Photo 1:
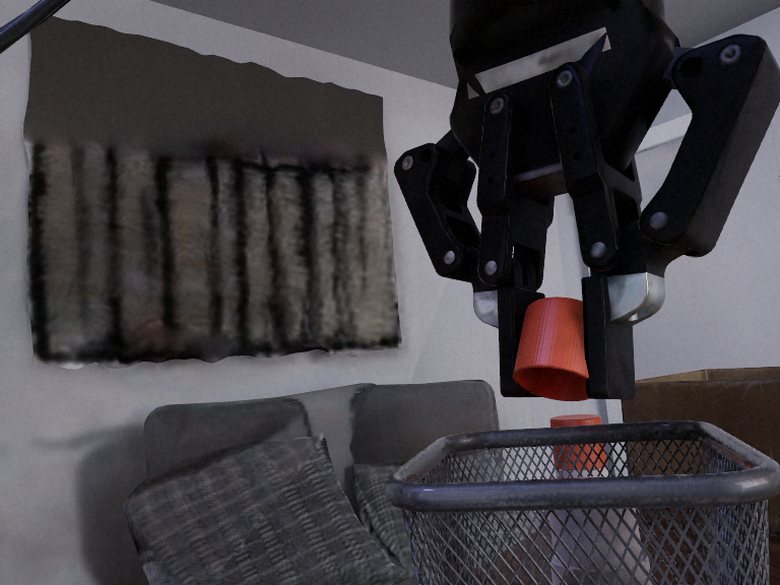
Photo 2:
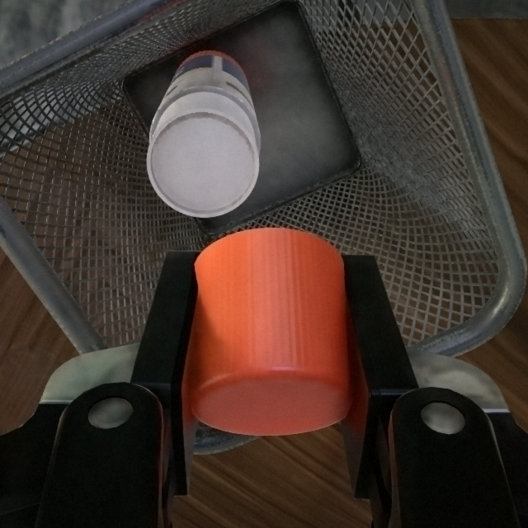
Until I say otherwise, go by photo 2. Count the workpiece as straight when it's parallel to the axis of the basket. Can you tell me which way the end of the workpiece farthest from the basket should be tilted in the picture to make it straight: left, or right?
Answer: Right
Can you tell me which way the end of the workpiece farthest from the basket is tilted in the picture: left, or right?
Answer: Left
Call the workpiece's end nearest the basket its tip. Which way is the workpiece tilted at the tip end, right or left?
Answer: Right
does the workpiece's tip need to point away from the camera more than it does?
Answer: yes
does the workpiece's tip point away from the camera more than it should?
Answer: no
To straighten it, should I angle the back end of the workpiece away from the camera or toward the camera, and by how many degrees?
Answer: Toward the camera, 29.8 degrees
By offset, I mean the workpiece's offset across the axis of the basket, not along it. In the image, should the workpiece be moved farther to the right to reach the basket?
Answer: No
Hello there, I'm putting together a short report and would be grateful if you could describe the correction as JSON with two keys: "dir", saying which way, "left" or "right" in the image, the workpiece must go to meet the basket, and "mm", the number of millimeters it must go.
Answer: {"dir": "left", "mm": 0.8}
